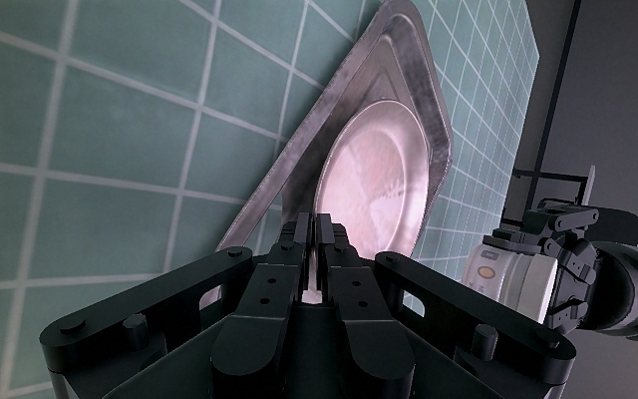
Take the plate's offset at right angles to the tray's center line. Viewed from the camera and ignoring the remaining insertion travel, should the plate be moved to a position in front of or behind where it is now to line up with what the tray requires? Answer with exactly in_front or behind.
behind
